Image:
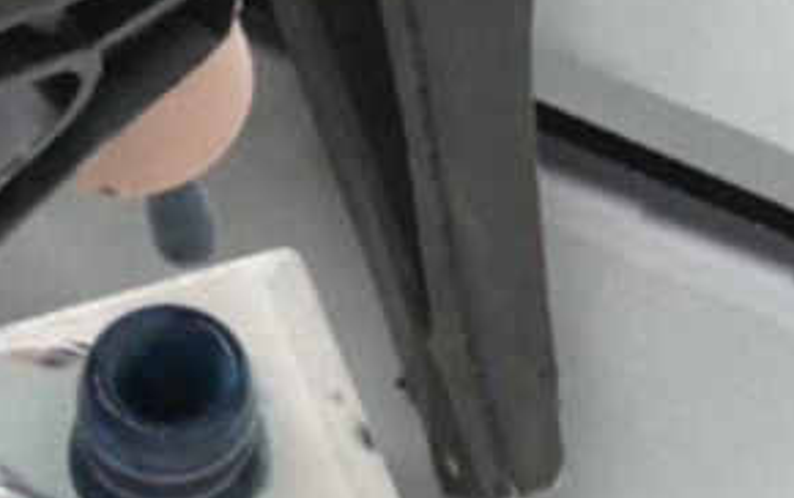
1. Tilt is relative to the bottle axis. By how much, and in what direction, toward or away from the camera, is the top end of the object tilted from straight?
6° toward the camera
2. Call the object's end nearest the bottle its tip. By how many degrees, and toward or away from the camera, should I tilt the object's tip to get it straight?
6 degrees, toward the camera.
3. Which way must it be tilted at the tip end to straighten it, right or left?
left
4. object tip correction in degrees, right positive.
-9
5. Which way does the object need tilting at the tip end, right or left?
Left
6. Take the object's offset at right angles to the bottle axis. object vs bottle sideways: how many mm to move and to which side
1 mm, left
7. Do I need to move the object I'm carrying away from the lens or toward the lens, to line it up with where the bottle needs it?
I need to move it toward the lens.
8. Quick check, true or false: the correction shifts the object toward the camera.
True
